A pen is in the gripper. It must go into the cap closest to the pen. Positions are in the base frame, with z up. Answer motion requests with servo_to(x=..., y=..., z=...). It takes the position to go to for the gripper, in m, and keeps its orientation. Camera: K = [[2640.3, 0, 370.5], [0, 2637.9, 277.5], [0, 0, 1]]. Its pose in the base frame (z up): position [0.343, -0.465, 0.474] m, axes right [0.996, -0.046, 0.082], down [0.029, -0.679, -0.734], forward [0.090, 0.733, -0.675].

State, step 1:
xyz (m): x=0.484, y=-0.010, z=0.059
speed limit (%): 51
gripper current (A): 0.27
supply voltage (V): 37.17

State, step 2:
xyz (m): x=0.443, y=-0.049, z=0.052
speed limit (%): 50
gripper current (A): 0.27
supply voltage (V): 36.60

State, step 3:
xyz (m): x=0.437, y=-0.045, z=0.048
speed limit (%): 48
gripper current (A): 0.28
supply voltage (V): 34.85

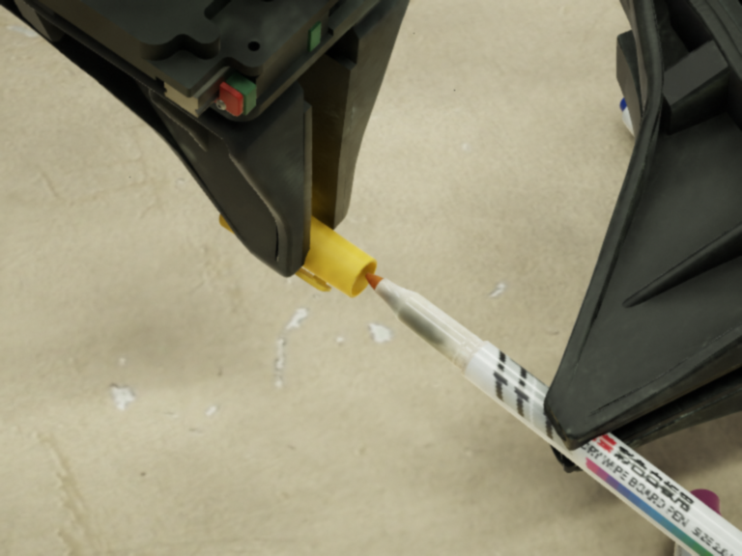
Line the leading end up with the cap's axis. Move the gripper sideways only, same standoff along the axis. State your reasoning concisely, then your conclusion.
Now at x=0.437, y=-0.045, z=0.048
Move by x=0.000, y=0.000, z=-0.002
x: 0.437 + 0.000 = 0.437
y: -0.045 + 0.000 = -0.045
z: 0.048 - 0.002 = 0.046
Answer: servo_to(x=0.437, y=-0.045, z=0.046)

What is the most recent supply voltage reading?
34.85 V
